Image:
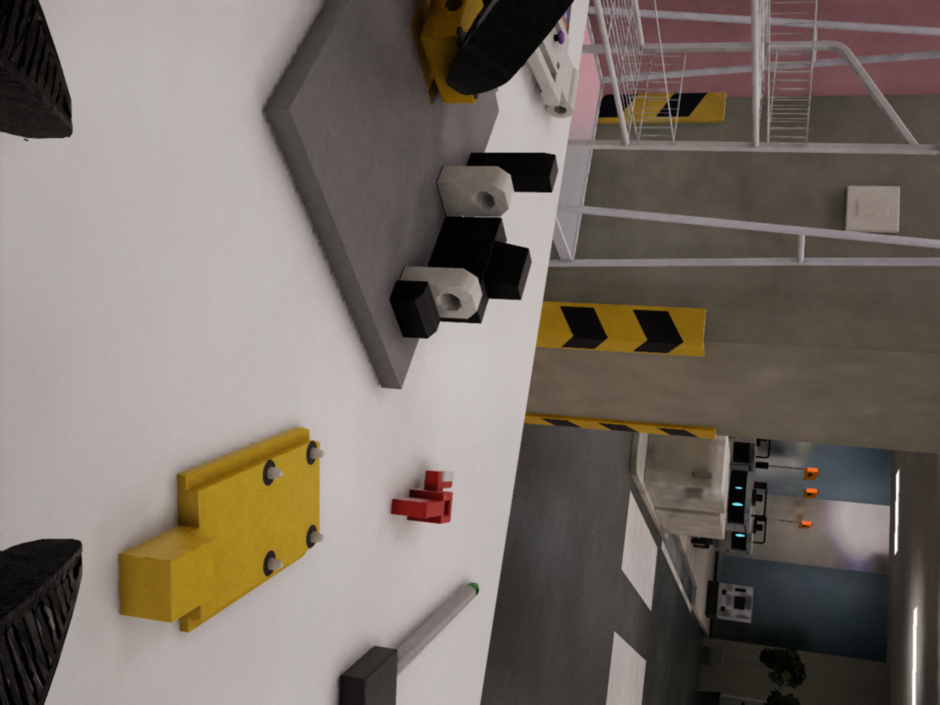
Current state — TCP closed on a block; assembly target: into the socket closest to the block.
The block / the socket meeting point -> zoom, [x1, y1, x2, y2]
[360, 0, 520, 160]
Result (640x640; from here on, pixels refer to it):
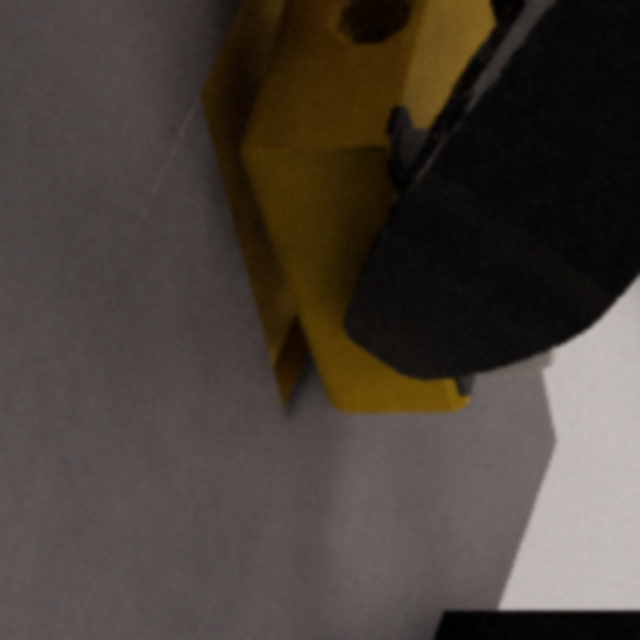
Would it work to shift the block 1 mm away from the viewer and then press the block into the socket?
Not yet. That move goes the wrong way. Roll the block 11° clockwise, as seen from its tail end. Shift the block 1 mm toward the viewer. Then slide it straight in.
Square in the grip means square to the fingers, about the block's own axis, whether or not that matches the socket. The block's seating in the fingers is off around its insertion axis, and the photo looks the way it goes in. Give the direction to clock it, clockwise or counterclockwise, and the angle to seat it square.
clockwise, 12°
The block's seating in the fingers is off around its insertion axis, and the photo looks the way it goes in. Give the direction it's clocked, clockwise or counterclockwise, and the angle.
counterclockwise, 12°
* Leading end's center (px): [322, 154]
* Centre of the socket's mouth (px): [295, 152]
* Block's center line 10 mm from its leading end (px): [396, 152]
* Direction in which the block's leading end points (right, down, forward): [-0.95, -0.06, 0.29]
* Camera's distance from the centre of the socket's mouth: 54.6 cm
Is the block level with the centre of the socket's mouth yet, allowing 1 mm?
No
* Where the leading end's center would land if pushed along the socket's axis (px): [296, 155]
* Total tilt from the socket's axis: 1°
